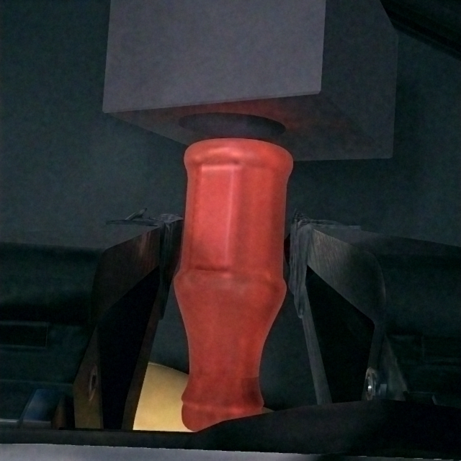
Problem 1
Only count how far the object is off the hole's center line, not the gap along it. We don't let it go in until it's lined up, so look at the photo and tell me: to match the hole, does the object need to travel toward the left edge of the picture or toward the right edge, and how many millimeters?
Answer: Toward the left edge, 3 mm
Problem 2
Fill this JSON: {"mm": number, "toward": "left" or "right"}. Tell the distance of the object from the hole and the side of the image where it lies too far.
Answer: {"mm": 3, "toward": "right"}
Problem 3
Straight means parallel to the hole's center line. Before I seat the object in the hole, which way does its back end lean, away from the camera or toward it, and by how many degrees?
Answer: Toward the camera, by 6 degrees.
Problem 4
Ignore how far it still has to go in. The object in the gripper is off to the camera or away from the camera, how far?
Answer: To the camera, 7 mm.
